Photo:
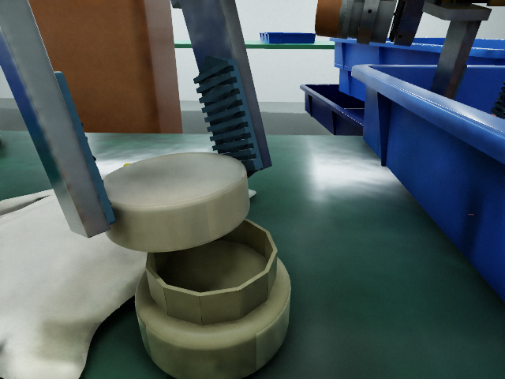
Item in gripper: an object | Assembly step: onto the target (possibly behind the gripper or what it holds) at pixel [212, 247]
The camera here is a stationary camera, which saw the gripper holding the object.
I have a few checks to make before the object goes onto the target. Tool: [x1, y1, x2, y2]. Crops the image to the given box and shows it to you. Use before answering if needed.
[60, 60, 350, 350]
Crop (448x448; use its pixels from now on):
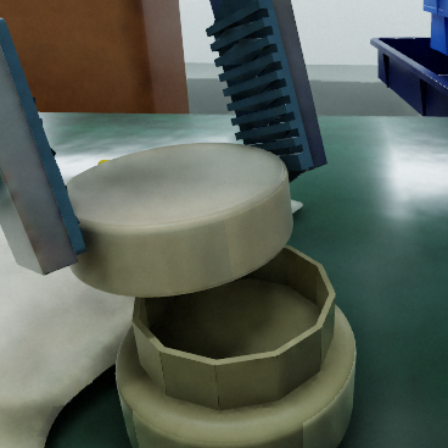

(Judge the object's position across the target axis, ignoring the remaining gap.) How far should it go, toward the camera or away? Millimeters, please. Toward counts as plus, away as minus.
+12.2 mm

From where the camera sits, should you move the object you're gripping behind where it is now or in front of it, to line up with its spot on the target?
In front

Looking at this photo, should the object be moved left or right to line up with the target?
It should be moved right.

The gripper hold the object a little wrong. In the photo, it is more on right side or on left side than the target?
Left side

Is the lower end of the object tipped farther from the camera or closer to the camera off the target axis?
Closer

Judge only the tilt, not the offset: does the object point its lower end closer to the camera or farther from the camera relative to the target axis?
Closer

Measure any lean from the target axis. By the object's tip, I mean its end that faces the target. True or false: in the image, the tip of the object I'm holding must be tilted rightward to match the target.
False

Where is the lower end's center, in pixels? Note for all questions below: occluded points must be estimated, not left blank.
(185, 235)

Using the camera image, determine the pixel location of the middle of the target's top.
(234, 290)

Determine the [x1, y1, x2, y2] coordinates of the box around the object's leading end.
[69, 192, 293, 300]

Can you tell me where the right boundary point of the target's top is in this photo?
(331, 278)

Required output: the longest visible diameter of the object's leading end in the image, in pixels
227 px

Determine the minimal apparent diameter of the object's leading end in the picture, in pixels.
101 px

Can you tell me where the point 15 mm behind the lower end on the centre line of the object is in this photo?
(175, 177)

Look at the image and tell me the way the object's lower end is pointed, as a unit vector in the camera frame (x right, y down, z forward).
[0.06, 0.91, 0.41]

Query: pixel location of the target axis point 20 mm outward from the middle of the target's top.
(230, 213)

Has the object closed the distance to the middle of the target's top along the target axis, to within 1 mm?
No

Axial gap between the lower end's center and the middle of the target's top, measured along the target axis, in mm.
8.7 mm

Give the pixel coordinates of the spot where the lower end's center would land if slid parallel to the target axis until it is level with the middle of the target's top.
(188, 265)

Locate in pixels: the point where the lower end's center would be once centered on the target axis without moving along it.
(233, 258)
